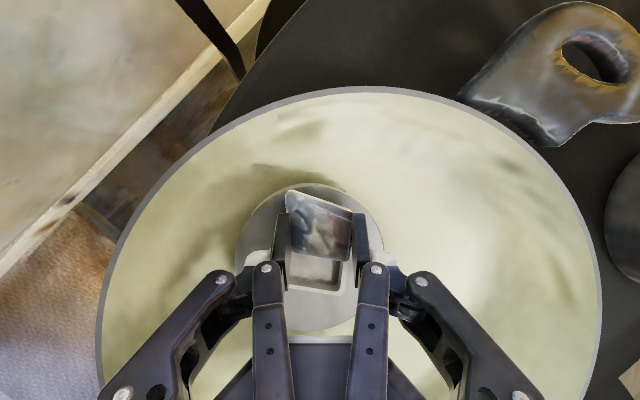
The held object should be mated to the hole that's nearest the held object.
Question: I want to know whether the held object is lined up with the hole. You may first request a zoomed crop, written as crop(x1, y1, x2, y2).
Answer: crop(200, 80, 430, 310)
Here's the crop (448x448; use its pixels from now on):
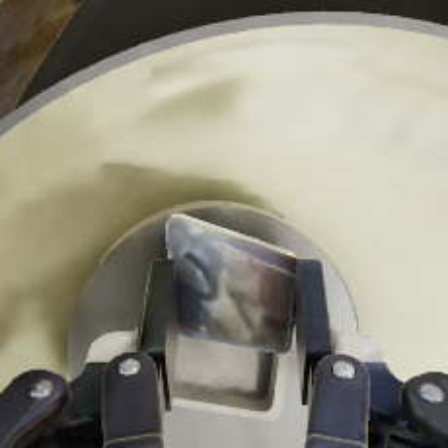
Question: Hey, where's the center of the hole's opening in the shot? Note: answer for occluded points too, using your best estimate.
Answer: [217, 353]
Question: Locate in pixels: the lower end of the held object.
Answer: [228, 277]
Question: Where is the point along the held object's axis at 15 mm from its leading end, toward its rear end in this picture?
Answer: [229, 287]
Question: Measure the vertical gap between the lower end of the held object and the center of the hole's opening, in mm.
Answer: 5.5 mm
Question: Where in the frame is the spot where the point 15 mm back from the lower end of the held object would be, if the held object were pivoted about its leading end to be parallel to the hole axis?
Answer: [232, 288]
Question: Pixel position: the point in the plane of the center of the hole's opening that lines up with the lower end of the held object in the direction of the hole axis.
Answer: [227, 273]
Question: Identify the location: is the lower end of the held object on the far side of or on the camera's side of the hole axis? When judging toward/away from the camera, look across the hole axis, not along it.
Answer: camera's side
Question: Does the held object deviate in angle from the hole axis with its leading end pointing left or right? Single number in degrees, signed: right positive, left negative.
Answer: 3
